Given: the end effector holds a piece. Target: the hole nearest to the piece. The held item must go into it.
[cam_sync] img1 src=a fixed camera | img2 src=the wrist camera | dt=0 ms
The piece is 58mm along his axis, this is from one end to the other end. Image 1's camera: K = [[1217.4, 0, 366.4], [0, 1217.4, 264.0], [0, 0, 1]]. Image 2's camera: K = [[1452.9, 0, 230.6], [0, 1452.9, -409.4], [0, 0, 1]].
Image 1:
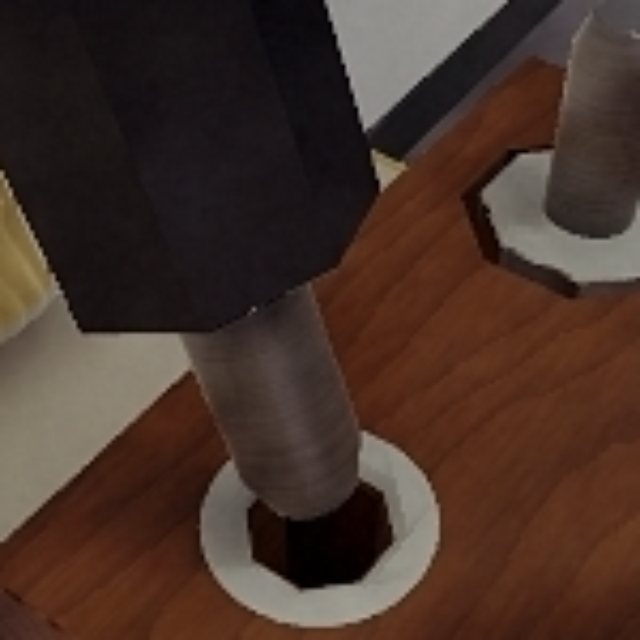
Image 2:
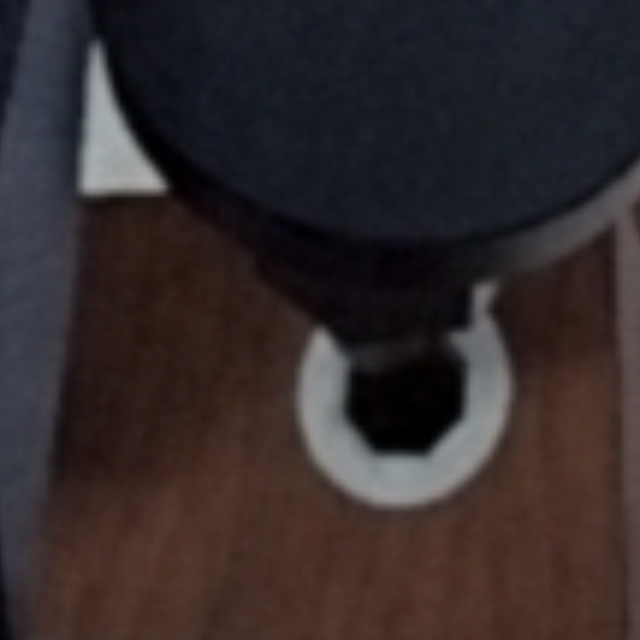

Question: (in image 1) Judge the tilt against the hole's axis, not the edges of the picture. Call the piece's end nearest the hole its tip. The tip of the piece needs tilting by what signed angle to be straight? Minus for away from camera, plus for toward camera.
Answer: -11.1°
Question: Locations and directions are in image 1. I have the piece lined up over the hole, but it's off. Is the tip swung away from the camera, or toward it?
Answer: Toward the camera.
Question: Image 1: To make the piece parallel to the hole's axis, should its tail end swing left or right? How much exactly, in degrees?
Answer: right, 16.1°
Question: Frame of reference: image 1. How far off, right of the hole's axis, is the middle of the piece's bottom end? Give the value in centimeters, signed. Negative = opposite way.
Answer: 0.0
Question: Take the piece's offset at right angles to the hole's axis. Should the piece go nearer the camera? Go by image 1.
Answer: No
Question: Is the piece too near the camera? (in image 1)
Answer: Yes
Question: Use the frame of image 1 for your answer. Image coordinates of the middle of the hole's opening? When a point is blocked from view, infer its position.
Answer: (319, 518)
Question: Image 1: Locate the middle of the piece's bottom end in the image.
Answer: (313, 487)
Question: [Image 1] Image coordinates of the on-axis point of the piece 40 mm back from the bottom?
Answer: (131, 23)
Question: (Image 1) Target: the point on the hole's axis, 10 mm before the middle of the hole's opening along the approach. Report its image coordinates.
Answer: (319, 444)
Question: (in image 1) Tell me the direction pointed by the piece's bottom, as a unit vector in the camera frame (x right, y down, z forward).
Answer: [0.26, 0.81, 0.52]
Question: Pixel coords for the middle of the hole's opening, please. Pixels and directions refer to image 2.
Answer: (402, 383)
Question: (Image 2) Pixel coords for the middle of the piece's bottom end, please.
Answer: (374, 331)
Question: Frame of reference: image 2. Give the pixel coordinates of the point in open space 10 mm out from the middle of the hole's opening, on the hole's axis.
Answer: (368, 335)
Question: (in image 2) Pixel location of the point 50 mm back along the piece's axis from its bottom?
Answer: (389, 14)
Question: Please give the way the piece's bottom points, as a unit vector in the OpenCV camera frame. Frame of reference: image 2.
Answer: [0.04, 0.77, 0.64]
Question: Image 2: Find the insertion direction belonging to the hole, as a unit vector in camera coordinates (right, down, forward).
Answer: [0.37, 0.74, 0.56]
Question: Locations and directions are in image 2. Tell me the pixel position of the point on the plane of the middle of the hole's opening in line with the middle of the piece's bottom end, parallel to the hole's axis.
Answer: (397, 364)
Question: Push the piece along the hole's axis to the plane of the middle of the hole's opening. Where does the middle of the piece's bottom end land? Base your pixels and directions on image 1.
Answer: (314, 536)
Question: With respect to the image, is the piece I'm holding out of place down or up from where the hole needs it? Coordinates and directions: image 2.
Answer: up
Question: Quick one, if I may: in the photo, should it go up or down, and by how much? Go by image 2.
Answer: Down, 2 mm
